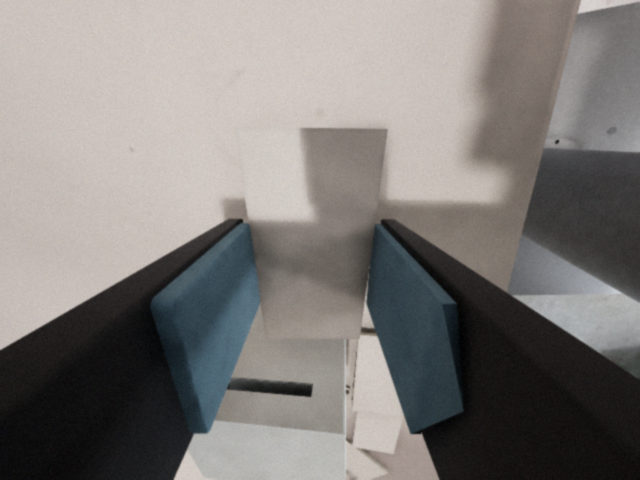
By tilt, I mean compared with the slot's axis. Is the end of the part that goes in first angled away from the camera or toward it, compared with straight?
away

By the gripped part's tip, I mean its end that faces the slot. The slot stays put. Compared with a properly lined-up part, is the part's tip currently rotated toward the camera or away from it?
The tip is rotated 3° away from the camera.

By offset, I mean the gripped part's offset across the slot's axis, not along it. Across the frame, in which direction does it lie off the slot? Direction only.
right

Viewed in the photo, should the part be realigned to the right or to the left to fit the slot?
Left

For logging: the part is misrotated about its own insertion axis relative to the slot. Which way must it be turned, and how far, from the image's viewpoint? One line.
clockwise 7 degrees

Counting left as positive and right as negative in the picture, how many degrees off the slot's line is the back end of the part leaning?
-3°

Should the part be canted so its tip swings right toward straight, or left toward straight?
Right

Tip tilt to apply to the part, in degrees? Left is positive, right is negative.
-3°
